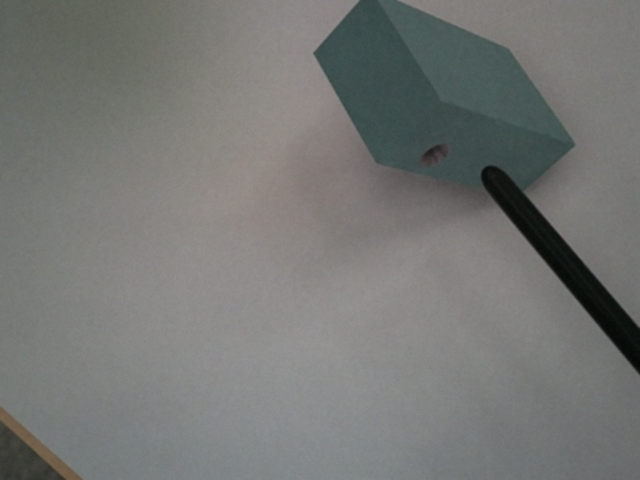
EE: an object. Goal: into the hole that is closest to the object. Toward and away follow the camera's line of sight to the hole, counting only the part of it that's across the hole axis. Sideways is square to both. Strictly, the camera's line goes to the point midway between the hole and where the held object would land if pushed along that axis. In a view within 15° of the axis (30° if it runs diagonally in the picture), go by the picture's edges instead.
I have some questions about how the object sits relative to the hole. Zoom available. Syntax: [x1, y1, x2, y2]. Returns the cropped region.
[390, 60, 570, 240]
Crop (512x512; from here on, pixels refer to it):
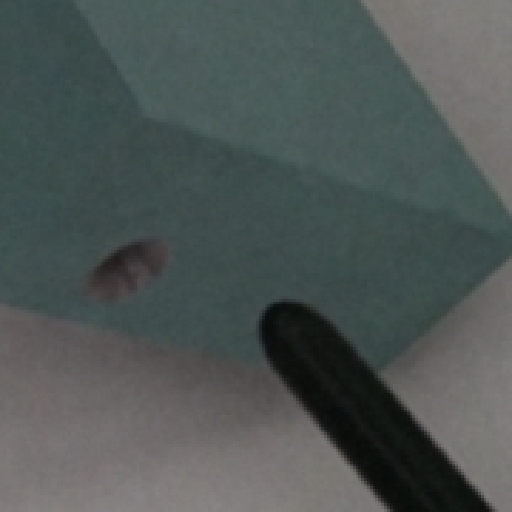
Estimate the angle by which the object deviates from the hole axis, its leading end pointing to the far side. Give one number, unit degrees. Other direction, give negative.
+2
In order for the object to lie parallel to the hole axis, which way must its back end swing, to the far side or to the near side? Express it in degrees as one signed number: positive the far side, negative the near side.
+2
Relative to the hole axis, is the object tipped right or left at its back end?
Right
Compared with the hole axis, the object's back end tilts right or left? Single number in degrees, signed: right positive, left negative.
+7
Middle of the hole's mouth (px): (128, 270)
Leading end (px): (269, 308)
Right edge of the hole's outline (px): (166, 245)
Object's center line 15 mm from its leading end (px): (360, 415)
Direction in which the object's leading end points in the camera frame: [-0.49, -0.71, 0.51]
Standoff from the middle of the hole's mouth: 11 mm
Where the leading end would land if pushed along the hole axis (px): (214, 221)
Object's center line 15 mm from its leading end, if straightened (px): (345, 428)
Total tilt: 7°
